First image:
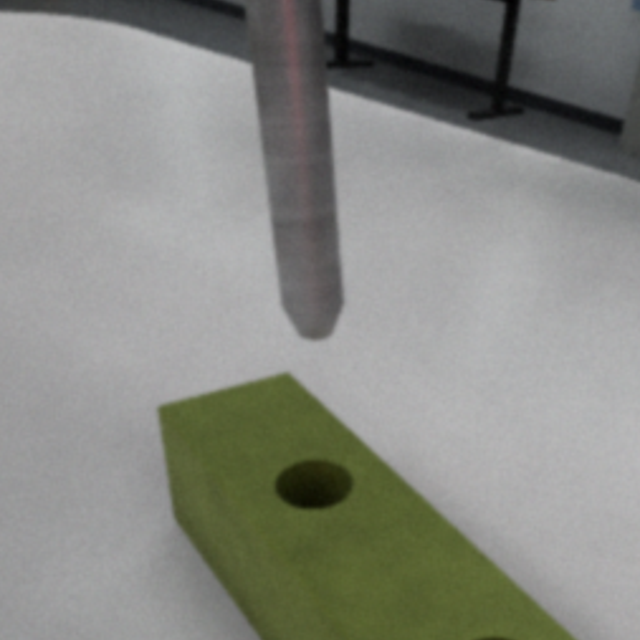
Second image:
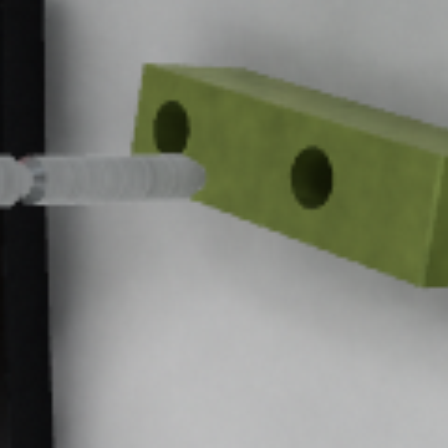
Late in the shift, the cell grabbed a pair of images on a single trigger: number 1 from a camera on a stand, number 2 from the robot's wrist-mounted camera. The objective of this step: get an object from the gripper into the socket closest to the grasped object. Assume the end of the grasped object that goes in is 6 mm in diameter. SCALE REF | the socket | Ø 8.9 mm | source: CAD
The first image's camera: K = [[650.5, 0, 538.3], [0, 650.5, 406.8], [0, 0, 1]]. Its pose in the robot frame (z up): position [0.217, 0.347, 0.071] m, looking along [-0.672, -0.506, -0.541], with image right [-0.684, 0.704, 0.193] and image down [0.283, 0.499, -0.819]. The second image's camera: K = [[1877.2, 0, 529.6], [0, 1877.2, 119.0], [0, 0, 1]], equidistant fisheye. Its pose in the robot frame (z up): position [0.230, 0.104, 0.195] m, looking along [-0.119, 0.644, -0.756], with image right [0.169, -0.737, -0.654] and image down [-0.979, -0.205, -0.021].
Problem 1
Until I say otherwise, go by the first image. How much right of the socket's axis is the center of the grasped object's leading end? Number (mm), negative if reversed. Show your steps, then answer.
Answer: Leading end at [316, 335], socket at [314, 483]
Gap along the axis ≈ 20.4 mm
Pushed straight in, it lands at [314, 484]
Its miss has a component of 0.1 px left
Scale that way ≈ 8.81 px/mm
Offset = 0.1 / 8.81 = 0.0 mm
Answer: 0.0
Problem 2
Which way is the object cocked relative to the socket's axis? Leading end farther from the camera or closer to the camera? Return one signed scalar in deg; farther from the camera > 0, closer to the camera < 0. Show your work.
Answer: If it were straight, the object would be seen about 61° from end-on
It's seen about 68° from end-on
Its back end leans 68 - 61 = 7° farther from the camera, so its leading end points closer to the camera
Answer: -7
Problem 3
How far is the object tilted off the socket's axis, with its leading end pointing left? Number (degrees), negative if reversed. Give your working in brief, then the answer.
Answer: Leading end at [316, 335]
20 mm back along its center line: [295, 125]
If it were straight, that would be at [317, 132]
The difference has a component of 22.7 px left
At about 12.25 px/mm, that's 22.7 / 12.25 = 1.9 mm
Its back end leans asin(1.9 / 20) = 5° that way, so its leading end points right
Answer: -5
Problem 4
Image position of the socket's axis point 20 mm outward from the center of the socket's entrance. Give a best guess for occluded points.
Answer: [316, 337]
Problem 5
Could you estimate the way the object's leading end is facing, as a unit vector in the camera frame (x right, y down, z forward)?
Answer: [-0.07, 0.88, 0.47]
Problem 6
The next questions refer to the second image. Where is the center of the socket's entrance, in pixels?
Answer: [311, 178]
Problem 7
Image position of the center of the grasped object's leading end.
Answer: [198, 177]
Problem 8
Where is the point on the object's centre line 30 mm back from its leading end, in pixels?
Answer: [33, 180]
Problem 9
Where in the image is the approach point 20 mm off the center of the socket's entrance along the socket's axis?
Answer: [201, 178]
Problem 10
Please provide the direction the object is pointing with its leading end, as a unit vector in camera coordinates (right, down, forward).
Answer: [0.53, 0.01, 0.85]
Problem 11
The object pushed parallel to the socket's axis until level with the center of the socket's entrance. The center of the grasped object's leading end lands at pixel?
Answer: [311, 177]
